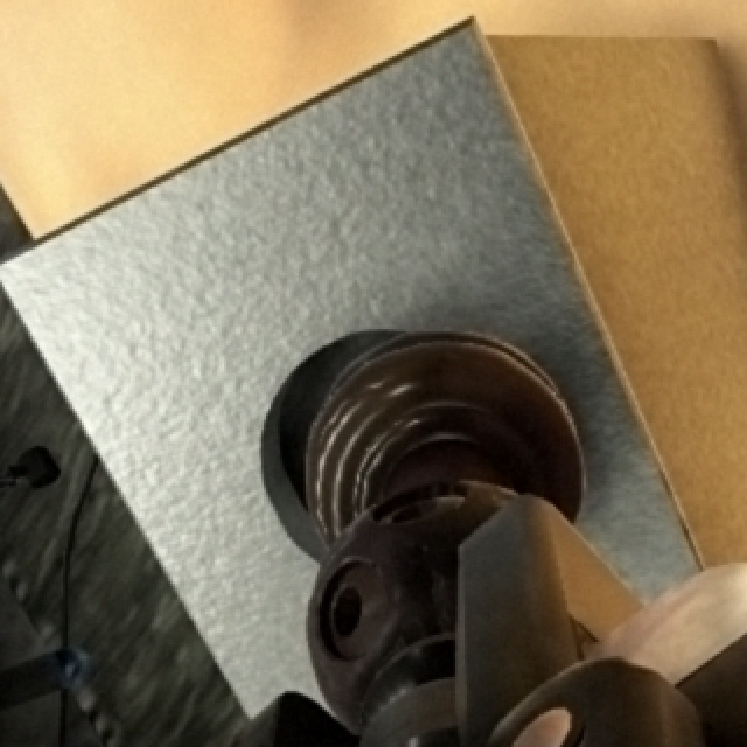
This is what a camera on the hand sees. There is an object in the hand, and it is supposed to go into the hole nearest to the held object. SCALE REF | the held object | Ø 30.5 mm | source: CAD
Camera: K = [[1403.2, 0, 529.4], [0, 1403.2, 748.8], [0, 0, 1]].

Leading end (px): [443, 458]
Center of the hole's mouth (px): [391, 464]
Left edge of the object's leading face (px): [309, 462]
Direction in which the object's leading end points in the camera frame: [-0.08, -0.51, 0.86]
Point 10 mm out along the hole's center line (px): [383, 483]
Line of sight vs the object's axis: 18.9°
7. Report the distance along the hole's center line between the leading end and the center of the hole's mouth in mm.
Unclear when looking along the axis: roughly 0 to 18 mm. A side view would help.
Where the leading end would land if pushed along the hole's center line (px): [446, 446]
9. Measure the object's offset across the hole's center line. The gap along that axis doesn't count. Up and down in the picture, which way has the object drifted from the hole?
Up
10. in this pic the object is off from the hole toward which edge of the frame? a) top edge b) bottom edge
a
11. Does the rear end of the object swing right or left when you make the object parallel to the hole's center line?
Left
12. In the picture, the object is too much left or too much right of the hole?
Too much right
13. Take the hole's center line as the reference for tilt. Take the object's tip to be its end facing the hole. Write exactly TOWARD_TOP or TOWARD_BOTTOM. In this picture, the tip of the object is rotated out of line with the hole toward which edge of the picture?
TOWARD_TOP
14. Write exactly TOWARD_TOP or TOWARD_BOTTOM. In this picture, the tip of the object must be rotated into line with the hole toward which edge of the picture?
TOWARD_BOTTOM
